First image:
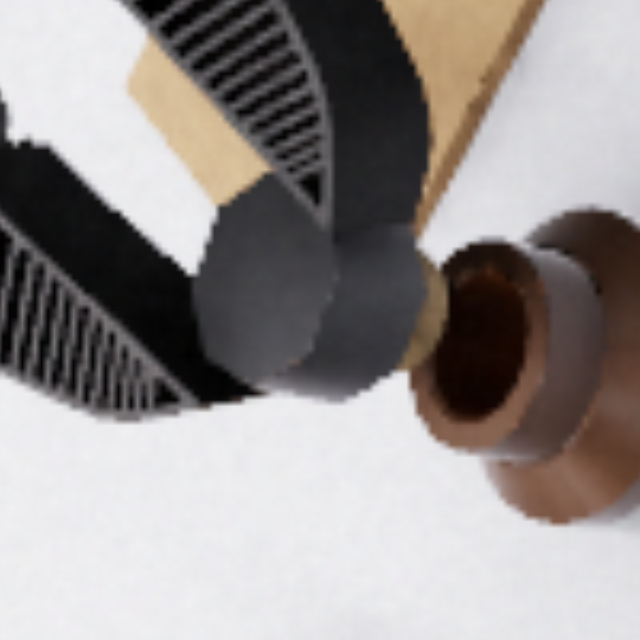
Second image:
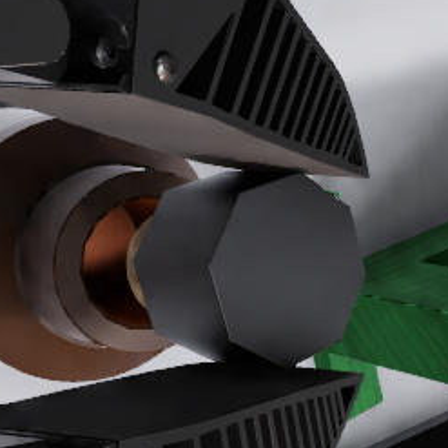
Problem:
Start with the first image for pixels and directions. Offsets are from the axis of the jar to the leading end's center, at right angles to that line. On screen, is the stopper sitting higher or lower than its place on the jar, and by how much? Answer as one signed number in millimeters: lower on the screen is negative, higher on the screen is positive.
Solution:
+2.8 mm

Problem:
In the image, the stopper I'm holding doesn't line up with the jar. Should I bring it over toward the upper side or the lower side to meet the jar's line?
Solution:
lower

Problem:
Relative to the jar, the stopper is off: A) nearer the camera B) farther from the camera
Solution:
B

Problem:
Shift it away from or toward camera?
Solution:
Toward

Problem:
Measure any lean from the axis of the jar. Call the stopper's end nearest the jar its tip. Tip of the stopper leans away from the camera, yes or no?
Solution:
Yes
